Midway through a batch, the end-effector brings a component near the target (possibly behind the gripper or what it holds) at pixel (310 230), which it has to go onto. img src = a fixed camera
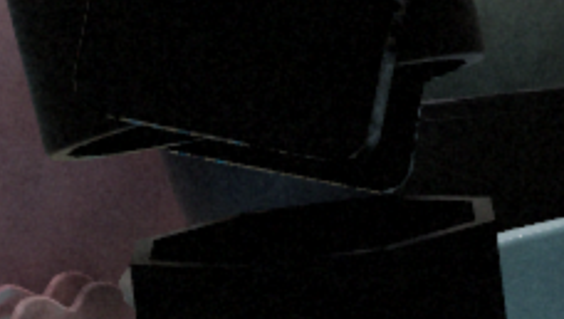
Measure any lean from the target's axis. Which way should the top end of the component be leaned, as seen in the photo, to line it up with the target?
Right
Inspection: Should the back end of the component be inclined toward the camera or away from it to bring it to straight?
The back end should be inclined 12° toward the camera.
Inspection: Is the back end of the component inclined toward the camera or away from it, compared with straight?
The back end is inclined 12° away from the camera.
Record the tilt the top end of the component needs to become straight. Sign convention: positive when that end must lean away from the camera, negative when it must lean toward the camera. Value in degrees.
-12°
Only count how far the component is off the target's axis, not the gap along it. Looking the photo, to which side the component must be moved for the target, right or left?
Right
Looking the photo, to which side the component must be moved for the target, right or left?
Right
